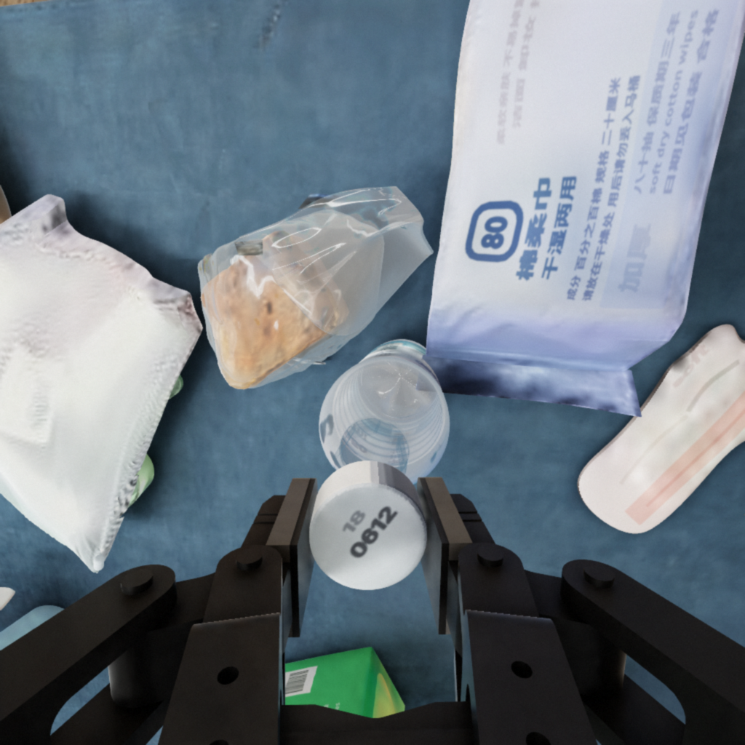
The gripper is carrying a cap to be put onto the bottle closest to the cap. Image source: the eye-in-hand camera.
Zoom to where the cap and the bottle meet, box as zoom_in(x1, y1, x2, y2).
zoom_in(250, 360, 440, 550)
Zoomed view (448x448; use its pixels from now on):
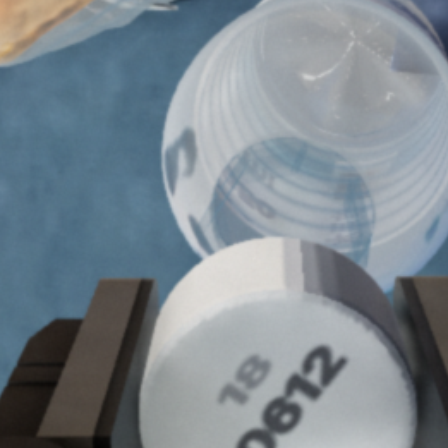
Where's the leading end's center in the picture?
[277, 349]
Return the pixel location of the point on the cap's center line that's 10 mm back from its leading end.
[277, 393]
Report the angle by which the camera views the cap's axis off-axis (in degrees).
29
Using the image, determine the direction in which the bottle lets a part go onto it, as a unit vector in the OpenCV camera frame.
[0.14, -0.19, 0.97]
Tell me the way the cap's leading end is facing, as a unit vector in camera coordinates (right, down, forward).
[-0.02, -0.19, 0.98]
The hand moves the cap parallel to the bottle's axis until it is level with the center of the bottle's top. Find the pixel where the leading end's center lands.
[299, 275]
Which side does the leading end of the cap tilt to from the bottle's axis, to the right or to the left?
Left
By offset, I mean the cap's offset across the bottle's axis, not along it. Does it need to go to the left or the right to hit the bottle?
left
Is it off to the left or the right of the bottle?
right
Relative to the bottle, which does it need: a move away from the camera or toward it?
toward
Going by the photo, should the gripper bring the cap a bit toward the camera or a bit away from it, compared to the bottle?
A bit toward the camera, 2.8 mm.
